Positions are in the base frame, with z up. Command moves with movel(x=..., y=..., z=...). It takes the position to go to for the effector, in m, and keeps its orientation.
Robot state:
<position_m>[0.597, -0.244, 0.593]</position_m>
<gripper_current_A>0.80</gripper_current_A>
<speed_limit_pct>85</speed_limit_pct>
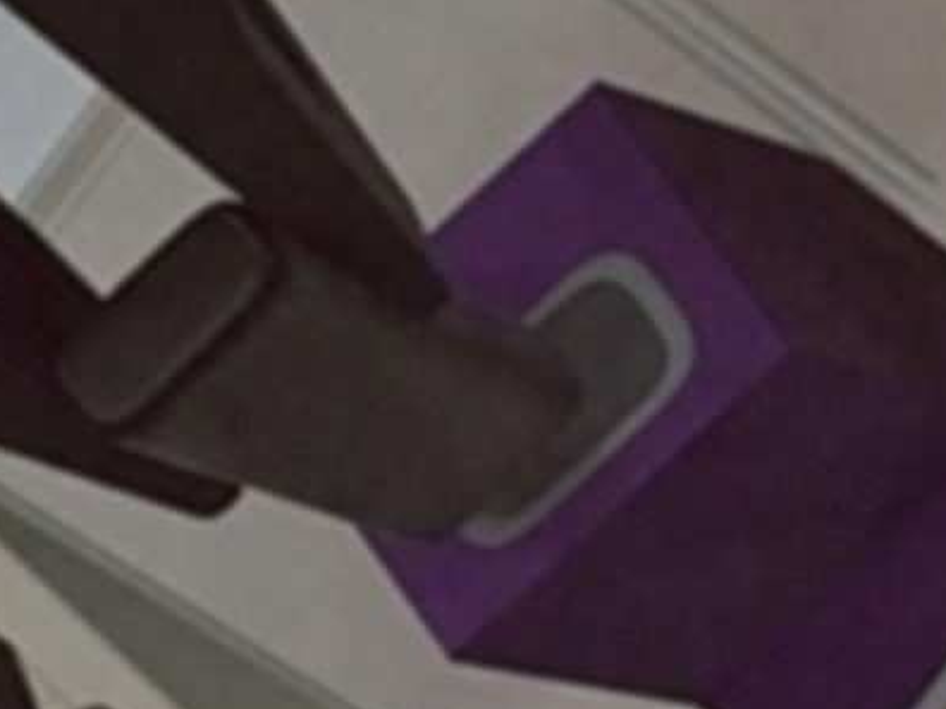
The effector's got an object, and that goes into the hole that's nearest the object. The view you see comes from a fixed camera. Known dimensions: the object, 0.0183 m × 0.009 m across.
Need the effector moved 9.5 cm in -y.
movel(x=0.597, y=-0.339, z=0.593)
